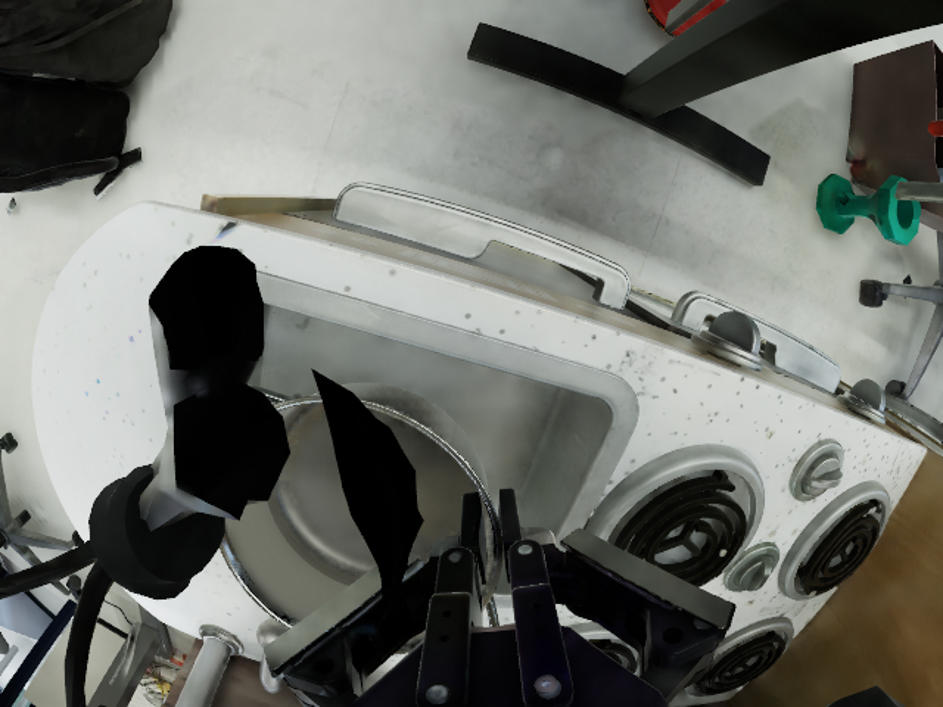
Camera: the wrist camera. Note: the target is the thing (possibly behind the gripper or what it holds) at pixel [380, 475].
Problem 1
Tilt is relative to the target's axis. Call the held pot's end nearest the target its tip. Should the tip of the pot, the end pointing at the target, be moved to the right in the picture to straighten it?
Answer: No
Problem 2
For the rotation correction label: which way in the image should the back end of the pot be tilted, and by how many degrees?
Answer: Right, 6°
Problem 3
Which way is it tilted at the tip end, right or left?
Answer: right
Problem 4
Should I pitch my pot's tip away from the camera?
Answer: No.
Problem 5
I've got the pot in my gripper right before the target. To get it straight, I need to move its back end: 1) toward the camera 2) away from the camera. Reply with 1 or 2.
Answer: 2
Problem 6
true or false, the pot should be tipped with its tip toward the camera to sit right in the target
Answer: true
